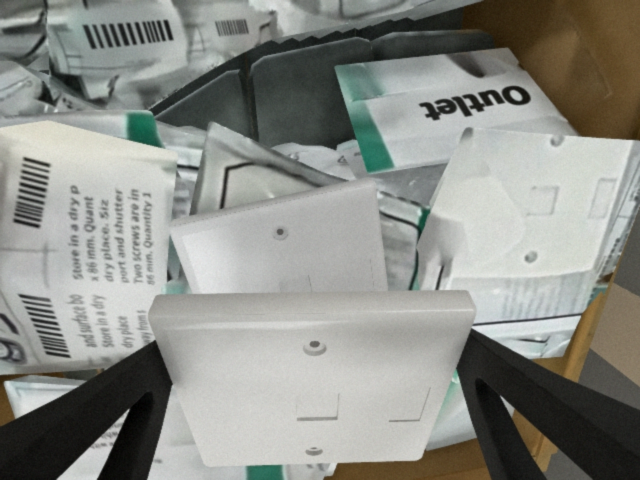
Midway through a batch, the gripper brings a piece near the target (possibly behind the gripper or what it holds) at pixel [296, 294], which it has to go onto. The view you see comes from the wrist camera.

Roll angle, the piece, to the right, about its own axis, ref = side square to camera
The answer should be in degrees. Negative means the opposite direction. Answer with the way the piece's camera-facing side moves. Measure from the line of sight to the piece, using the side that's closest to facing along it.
1
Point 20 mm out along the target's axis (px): (302, 319)
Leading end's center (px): (313, 383)
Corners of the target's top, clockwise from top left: (171, 229), (375, 183), (395, 344), (230, 387)
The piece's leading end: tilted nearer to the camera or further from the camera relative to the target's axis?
Nearer
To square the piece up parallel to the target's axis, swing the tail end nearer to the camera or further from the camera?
Nearer
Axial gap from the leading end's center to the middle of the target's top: 47.4 mm
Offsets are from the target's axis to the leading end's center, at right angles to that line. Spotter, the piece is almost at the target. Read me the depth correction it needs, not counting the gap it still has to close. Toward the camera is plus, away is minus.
+8.2 mm
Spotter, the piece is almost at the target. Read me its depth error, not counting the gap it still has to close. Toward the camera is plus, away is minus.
-8.2 mm
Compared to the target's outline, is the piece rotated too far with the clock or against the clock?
with
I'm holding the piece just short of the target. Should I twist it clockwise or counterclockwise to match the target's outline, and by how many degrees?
Counterclockwise, 10 degrees.
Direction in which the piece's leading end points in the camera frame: [-0.03, -0.59, 0.80]
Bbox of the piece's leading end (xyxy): [153, 289, 470, 446]
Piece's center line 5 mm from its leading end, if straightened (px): (316, 394)
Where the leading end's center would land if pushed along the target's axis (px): (298, 309)
